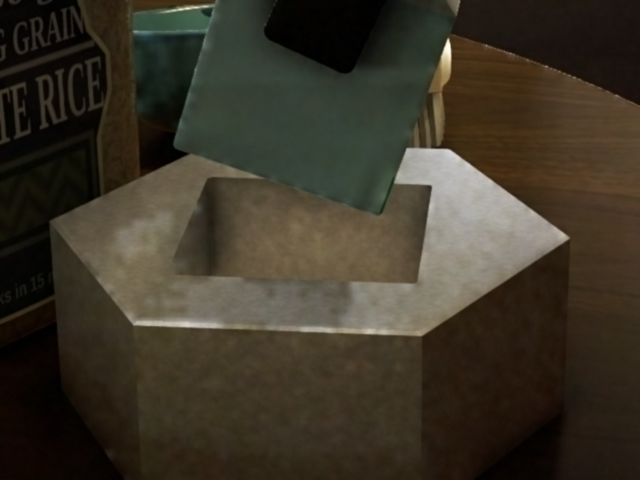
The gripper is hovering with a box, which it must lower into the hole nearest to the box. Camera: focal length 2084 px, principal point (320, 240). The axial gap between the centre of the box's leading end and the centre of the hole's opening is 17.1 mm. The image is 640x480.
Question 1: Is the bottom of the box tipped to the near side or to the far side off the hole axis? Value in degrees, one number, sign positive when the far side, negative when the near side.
8

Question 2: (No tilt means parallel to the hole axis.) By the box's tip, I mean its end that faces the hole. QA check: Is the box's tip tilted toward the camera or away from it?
The tip is tilted 8° away from the camera.

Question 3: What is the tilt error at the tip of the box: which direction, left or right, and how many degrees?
Left, 18°

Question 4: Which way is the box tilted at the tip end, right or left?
Left

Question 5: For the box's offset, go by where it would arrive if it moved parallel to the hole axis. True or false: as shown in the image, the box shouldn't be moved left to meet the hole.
True

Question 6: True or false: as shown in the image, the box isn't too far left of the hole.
False

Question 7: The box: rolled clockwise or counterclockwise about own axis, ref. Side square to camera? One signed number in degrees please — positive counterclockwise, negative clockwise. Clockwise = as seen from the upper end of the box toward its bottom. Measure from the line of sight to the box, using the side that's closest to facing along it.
0

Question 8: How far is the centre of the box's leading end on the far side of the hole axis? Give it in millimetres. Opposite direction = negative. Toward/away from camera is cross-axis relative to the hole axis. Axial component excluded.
15.8

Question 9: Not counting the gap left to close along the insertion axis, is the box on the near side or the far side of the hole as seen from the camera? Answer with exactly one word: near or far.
far

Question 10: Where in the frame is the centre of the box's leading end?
(292, 135)

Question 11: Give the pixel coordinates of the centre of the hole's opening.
(306, 227)

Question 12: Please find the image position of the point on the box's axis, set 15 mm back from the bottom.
(310, 81)

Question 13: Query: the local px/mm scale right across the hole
4.2

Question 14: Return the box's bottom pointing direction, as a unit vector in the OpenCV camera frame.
[-0.29, 0.82, 0.50]

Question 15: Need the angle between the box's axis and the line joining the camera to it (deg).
63°

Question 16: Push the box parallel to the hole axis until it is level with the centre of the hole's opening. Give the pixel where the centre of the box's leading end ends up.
(293, 201)
